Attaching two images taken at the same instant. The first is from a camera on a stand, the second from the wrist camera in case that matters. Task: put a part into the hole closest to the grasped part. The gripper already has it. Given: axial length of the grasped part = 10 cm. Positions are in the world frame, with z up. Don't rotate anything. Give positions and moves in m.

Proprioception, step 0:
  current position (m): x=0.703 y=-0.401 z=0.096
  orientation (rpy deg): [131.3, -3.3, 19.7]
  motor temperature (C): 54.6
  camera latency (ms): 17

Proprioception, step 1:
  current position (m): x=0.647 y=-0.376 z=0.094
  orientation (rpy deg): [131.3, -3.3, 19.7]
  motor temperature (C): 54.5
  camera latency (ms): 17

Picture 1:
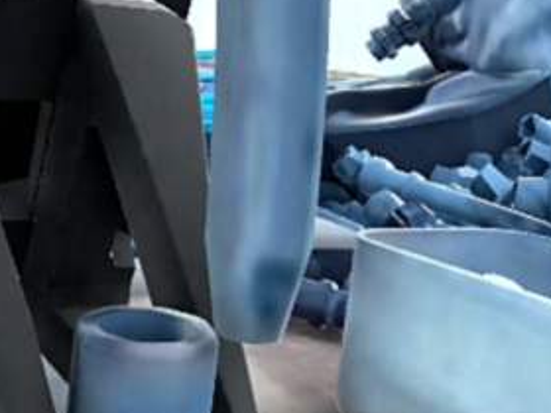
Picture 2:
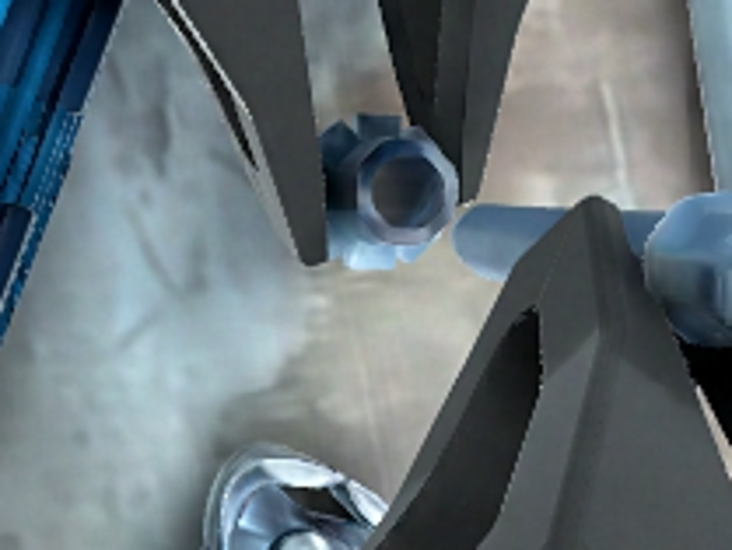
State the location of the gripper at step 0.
x=0.703 y=-0.401 z=0.096
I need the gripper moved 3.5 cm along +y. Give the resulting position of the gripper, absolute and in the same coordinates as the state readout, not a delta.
x=0.647 y=-0.341 z=0.094
